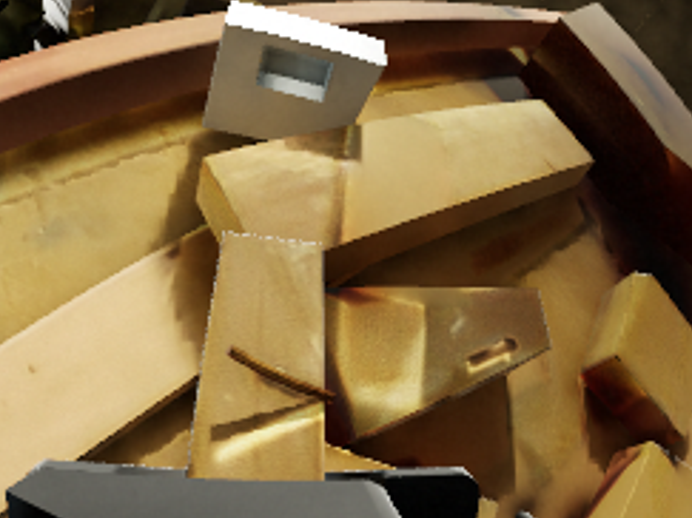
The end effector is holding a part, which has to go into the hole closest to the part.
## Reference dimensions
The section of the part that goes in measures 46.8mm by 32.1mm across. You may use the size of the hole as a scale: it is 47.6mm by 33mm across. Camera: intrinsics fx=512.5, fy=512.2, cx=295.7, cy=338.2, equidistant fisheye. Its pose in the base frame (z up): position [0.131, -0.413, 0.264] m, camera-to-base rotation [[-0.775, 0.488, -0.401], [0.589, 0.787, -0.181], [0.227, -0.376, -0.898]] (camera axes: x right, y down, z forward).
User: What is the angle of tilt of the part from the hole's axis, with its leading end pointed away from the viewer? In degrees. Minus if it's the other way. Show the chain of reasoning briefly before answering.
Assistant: If it were straight, the part would be seen about 58° from end-on
It's seen about 45° from end-on
Its back end leans 58 - 45 = 13° toward the viewer, so its leading end points away from the viewer
So: 13

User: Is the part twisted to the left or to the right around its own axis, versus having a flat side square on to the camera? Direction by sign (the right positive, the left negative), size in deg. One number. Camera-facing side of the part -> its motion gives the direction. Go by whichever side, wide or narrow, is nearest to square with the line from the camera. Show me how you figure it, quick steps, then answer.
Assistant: Across its leading end, its midline runs from (223, 256) to (322, 268)
Square to the camera, that would run from (223, 257) to (322, 267)
So it's rolled about 2° to the right
So: 2

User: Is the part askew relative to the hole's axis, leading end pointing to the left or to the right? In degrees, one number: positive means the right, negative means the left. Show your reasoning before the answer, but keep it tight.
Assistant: Leading end at (273, 262)
50 mm back along its center line: (264, 352)
If it were straight, that would be at (262, 364)
The difference has a component of 0.0 px to the left
At about 2.47 px/mm, that's 0.0 / 2.47 = 0.0 mm
Its back end leans asin(0.0 / 50) = 0° that way
So: 0

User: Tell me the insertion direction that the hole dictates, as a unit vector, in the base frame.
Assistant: [-0.66, -0.75, 0.00]

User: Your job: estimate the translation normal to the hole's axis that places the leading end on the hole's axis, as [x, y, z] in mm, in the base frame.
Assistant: [0.1, -0.1, -0.1]

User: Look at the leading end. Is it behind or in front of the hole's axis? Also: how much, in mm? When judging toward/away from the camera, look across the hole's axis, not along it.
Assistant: Can't tell exactly from this view: probably between 7.0 mm in front and 3.0 mm behind. I'd look again from closer, or from another side.

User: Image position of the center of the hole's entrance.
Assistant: (294, 74)

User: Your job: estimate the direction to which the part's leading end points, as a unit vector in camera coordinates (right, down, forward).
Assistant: [0.04, -0.80, 0.59]

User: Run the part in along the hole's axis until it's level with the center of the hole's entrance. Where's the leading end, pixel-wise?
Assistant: (294, 74)
